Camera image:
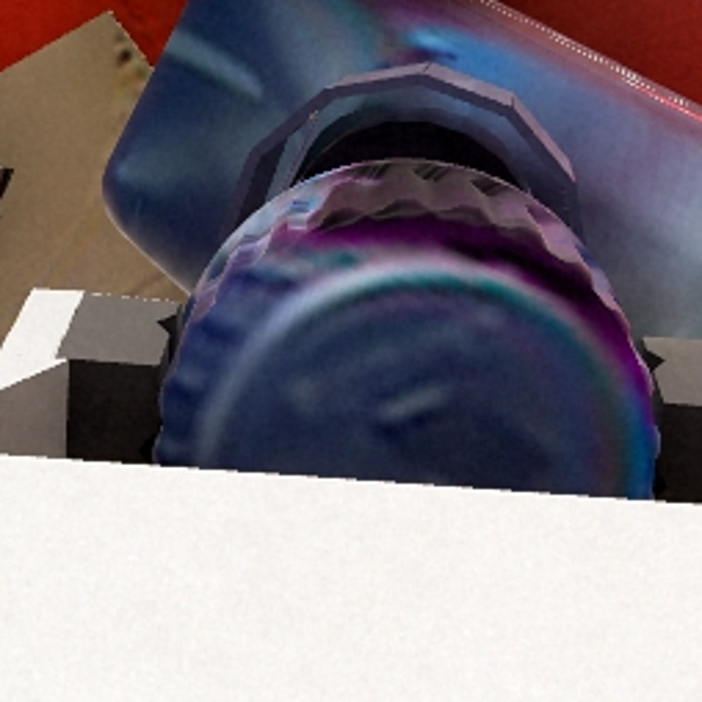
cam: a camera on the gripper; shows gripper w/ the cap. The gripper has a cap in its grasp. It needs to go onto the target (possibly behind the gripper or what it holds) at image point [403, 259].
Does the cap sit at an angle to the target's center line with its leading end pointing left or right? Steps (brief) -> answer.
Leading end at (403, 387)
20 mm back along its center line: (408, 439)
If it were straight, that would be at (388, 442)
The difference has a component of 19.6 px right
At about 10.7 px/mm, that's 19.6 / 10.7 = 1.8 mm
Its back end leans asin(1.8 / 20) = 5° that way, so its leading end points left
=> left
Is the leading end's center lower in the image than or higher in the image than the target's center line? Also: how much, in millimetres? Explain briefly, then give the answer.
Leading end at (403, 387), target at (403, 259)
Gap along the axis ≈ 13.5 mm
Pushed straight on, it lands at (411, 357)
Its miss has a component of 97.4 px toward the bottom of the picture
Scale that way ≈ 8.68 px/mm
Offset = 97.4 / 8.68 = 11.2 mm
=> 11.2 mm lower
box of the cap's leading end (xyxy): [172, 159, 630, 612]
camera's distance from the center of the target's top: 18.3 cm
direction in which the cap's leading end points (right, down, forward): [-0.06, -0.06, 1.00]
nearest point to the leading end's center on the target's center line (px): (394, 282)
